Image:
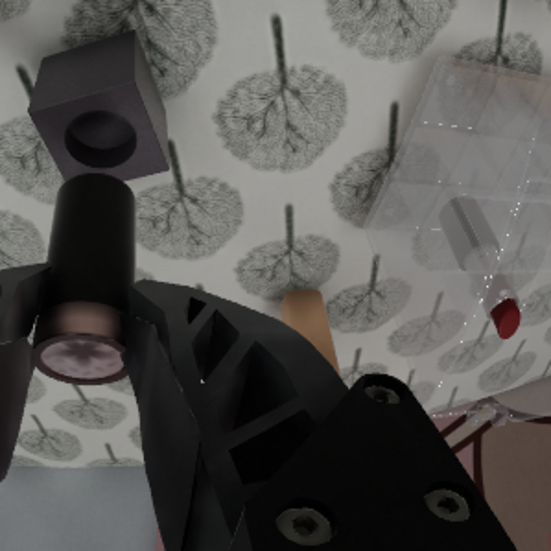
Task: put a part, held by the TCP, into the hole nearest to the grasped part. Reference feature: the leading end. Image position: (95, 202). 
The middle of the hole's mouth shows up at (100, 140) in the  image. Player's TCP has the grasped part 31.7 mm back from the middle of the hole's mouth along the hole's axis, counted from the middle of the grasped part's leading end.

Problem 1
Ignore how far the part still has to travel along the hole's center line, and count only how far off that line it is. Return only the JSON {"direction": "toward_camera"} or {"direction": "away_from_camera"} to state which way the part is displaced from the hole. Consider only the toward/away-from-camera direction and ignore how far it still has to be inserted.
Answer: {"direction": "toward_camera"}
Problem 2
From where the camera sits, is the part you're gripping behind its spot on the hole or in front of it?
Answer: In front
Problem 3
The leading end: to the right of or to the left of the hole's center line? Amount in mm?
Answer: Right, 0.2 mm
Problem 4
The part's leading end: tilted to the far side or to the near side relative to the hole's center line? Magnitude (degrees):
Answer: 0°
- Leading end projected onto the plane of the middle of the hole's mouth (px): (102, 128)
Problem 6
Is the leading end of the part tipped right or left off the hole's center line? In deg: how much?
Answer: Left, 1°
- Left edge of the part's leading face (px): (55, 199)
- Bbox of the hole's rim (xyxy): [64, 110, 136, 168]
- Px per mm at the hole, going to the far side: 2.6
